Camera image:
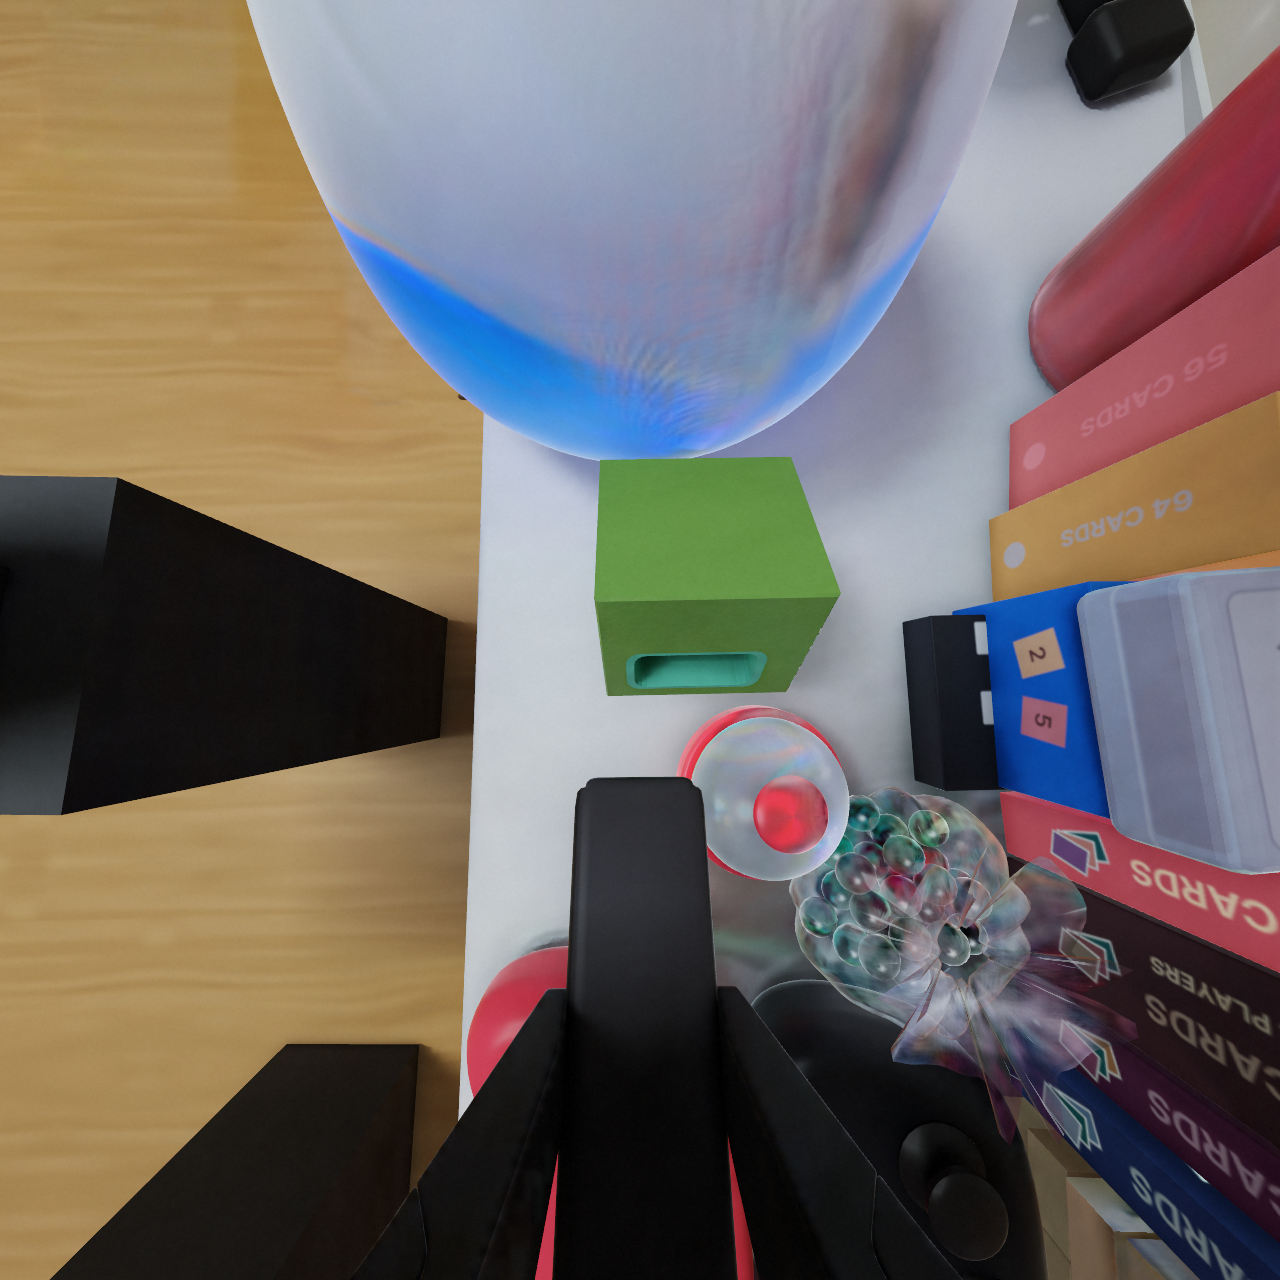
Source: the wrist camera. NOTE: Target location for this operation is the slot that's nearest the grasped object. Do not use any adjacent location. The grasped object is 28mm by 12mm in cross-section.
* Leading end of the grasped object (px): x=639, y=779
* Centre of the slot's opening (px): x=694, y=671
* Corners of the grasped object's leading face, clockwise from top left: x=585, y=775, x=693, y=774, x=687, y=782, x=589, y=783
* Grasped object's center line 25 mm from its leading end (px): x=640, y=905
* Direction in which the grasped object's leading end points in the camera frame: [-0.01, -0.90, 0.44]
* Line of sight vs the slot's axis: 59 deg
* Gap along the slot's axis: 27.6 mm
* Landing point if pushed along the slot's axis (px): x=636, y=674
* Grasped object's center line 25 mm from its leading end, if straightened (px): x=642, y=905

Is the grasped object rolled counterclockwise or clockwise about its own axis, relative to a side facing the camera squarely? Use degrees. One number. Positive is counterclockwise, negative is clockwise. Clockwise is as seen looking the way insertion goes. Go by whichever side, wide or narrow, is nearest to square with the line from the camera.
-1

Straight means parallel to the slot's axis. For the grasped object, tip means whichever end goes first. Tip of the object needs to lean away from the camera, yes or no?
Yes

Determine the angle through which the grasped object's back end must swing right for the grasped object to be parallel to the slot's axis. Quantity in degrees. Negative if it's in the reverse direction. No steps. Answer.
1

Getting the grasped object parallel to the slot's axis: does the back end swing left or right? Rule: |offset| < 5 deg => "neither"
neither

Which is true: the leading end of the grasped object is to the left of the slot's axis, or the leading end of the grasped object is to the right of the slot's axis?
Left

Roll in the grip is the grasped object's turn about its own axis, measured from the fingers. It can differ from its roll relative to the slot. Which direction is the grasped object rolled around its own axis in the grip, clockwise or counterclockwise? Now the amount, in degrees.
0 deg
